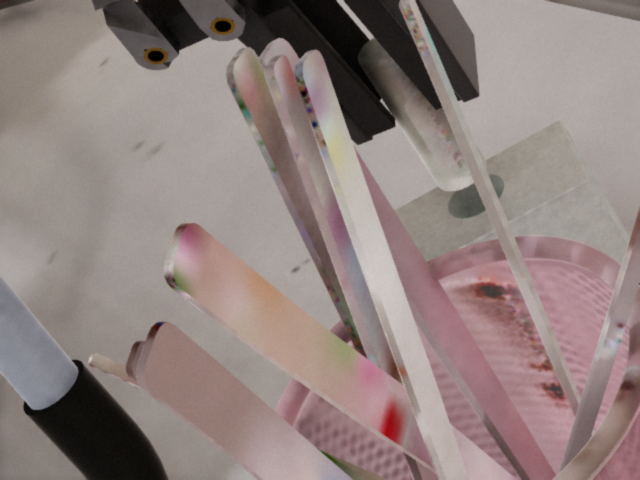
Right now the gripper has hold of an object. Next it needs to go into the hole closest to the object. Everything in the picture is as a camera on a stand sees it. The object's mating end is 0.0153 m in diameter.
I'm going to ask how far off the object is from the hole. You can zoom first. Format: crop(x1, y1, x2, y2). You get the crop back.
crop(320, 0, 590, 270)
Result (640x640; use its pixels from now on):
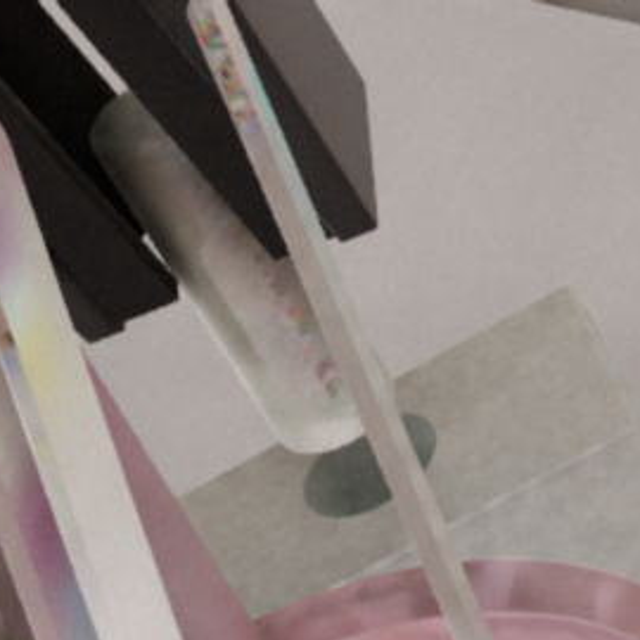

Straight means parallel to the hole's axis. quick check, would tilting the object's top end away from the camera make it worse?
yes

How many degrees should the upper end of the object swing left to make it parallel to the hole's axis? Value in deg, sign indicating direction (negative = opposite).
1

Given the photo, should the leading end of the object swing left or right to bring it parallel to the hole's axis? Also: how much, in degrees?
right, 1°

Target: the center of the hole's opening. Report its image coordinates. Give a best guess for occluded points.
[369, 464]

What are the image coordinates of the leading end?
[342, 420]

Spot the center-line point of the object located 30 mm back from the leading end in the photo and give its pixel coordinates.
[224, 223]

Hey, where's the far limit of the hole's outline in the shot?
[347, 430]

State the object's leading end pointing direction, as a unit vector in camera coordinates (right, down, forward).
[0.48, 0.72, 0.50]

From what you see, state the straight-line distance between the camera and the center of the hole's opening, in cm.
48.3 cm

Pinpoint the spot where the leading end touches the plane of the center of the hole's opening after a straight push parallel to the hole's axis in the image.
[371, 465]
